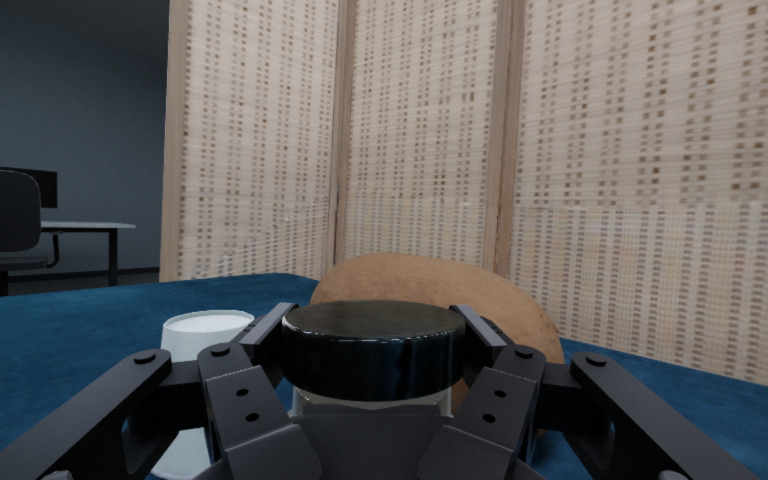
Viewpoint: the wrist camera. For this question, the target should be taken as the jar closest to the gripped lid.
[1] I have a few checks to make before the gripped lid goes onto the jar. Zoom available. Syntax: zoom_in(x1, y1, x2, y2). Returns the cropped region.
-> zoom_in(160, 140, 500, 480)
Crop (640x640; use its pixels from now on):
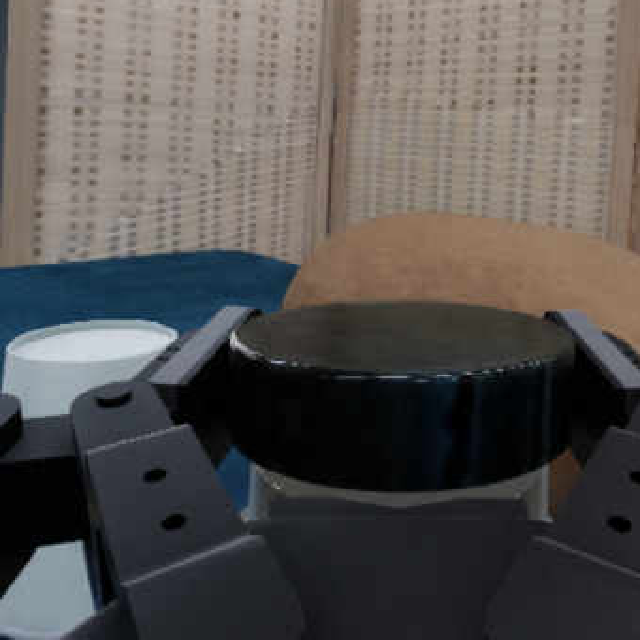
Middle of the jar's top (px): (401, 441)
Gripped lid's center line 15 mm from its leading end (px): (403, 340)
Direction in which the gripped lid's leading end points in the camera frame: [-0.02, 1.00, 0.01]
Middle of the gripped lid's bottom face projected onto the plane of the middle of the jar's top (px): (400, 448)
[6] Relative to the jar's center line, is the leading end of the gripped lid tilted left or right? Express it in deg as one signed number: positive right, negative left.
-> 1
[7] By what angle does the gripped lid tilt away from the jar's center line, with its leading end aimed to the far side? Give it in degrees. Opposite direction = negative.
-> -3
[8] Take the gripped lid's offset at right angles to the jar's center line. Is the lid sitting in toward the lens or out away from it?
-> in
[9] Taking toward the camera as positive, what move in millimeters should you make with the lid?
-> -3 mm
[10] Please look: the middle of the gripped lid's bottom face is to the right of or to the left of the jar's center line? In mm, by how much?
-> 0 mm
